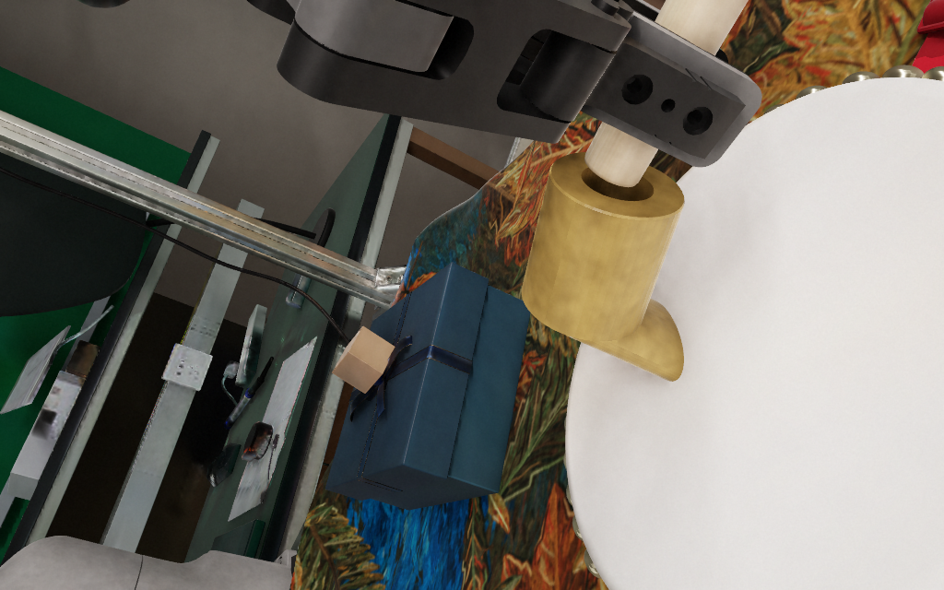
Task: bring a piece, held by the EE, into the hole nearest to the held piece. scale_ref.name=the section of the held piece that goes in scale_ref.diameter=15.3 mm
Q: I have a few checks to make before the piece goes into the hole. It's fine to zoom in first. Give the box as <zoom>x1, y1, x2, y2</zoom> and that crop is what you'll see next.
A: <zoom>470, 10, 750, 290</zoom>
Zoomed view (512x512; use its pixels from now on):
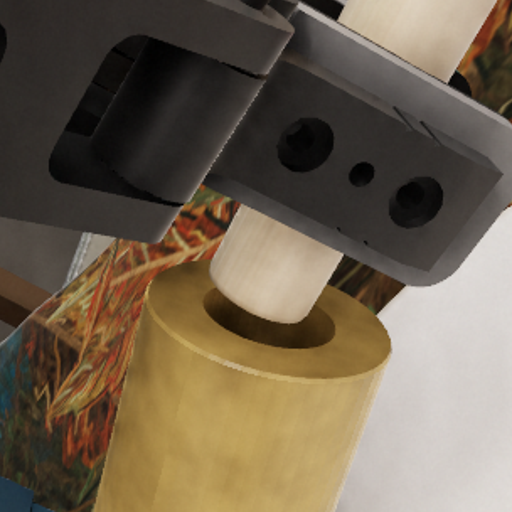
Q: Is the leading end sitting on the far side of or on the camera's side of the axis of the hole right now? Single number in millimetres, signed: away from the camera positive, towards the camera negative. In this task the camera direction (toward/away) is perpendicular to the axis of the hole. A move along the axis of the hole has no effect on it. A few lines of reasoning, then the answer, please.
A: Leading end at (254, 296), hole at (269, 314)
Gap along the axis ≈ 3.5 mm
Pushed straight in, it lands at (247, 319)
Its miss has a component of 9.5 px towards the camera
Scale that way ≈ 3.05 px/mm
Offset = 9.5 / 3.05 = 3.1 mm
So: -3.1
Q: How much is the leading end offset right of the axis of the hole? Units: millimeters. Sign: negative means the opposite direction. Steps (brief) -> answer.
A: Leading end at (254, 296), hole at (269, 314)
Gap along the axis ≈ 3.5 mm
Pushed straight in, it lands at (247, 319)
Its miss has a component of 19.3 px left
Scale that way ≈ 7.22 px/mm
Offset = 19.3 / 7.22 = 2.7 mm
So: -2.7
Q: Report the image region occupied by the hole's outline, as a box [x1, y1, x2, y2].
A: [202, 283, 335, 348]
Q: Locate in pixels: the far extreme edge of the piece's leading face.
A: (259, 278)
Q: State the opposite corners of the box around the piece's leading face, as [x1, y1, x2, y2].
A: [205, 266, 302, 328]
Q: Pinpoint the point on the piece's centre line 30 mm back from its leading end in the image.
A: (367, 96)
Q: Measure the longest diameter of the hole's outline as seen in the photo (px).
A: 136 px
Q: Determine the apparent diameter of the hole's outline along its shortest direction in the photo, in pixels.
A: 57 px
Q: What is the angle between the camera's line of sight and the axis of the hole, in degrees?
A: 65 deg
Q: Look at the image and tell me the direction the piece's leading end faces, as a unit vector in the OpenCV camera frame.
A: [-0.37, 0.75, 0.54]
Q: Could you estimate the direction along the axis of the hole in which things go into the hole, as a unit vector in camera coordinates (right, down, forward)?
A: [-0.15, 0.80, 0.58]
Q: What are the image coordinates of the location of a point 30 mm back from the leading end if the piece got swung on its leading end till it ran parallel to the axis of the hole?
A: (316, 81)
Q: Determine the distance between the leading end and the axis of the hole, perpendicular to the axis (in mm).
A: 4.1 mm
